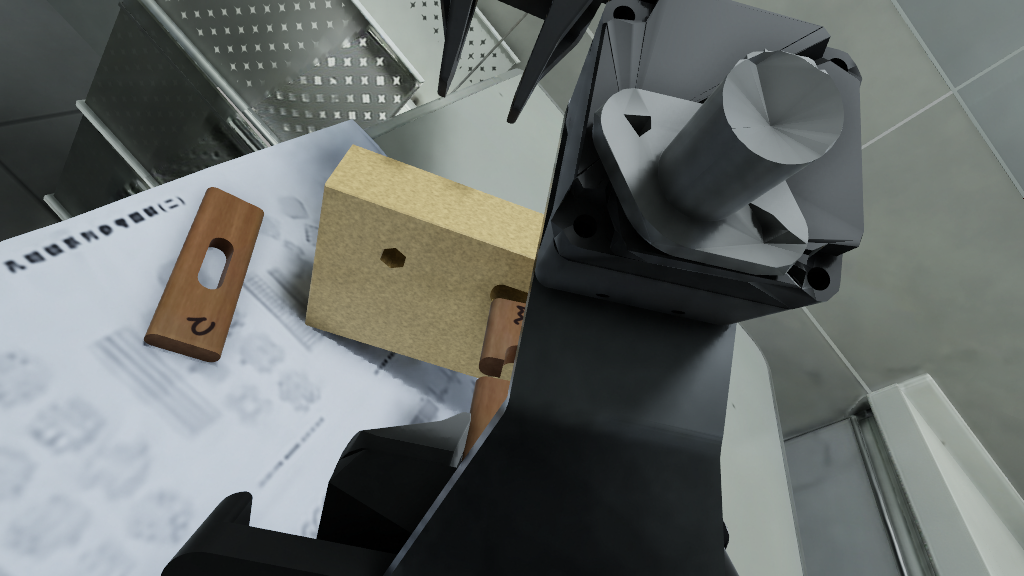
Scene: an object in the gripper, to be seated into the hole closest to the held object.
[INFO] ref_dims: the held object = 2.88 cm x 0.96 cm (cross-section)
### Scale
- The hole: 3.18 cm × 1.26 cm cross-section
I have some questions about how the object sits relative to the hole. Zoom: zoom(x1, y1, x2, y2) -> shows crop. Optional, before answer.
zoom(480, 230, 610, 360)
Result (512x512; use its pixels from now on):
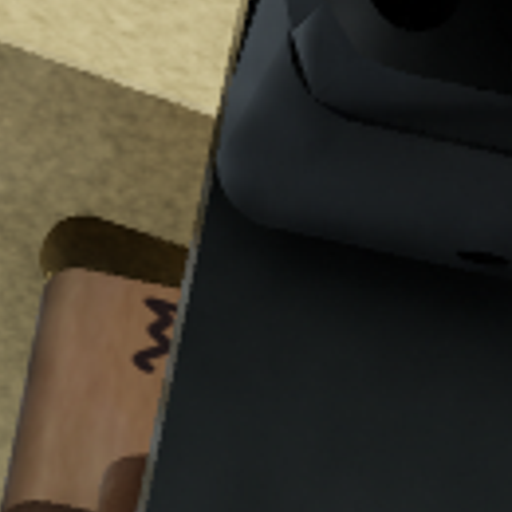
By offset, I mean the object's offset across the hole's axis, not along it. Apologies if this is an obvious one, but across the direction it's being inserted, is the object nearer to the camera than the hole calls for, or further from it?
nearer
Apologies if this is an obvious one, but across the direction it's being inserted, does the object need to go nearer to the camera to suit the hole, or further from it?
further
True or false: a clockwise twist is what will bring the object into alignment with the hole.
True
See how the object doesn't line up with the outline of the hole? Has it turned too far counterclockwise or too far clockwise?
counterclockwise
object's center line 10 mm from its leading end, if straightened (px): (158, 384)
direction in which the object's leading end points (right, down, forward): [0.08, -0.55, 0.83]
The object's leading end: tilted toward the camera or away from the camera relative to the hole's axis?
away
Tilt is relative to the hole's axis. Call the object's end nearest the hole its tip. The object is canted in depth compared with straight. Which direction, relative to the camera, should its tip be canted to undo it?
Toward the camera
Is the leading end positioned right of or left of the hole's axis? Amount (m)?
right, 0.0001 m
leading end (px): (166, 322)
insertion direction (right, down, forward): [0.10, -0.66, 0.75]
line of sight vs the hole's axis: 43°
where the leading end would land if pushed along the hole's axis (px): (174, 254)
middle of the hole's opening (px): (169, 283)
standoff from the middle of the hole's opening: 0.0114 m
